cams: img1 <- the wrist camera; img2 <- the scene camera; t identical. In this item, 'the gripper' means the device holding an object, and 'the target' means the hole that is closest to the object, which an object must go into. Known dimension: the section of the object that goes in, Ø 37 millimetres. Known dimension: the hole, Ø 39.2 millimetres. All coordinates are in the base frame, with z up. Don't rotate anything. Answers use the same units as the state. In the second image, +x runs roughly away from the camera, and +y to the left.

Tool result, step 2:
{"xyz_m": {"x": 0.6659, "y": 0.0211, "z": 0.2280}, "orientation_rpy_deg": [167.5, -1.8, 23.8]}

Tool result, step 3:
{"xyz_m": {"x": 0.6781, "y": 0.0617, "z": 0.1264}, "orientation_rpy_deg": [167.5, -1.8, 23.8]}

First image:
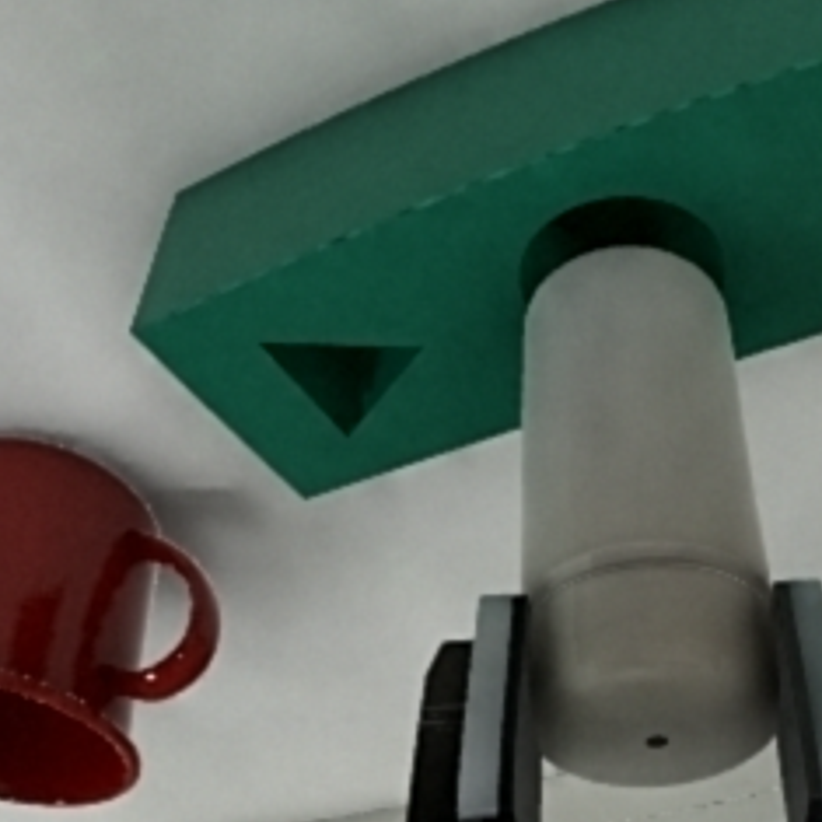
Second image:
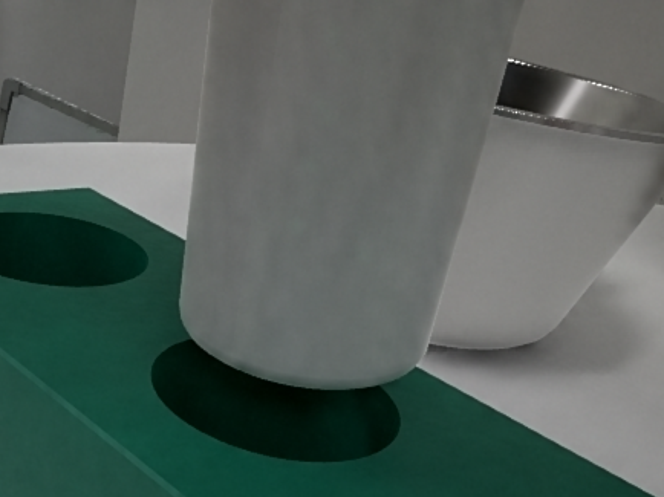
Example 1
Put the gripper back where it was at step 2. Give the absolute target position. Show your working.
Now at {"x": 0.6781, "y": 0.0617, "z": 0.1264}
Move by {"x": -0.0122, "y": -0.0406, "z": 0.1016}
x: 0.6781 - 0.0122 = 0.6659
y: 0.0617 - 0.0406 = 0.0211
z: 0.1264 + 0.1016 = 0.2280
So: {"x": 0.6659, "y": 0.0211, "z": 0.2280}
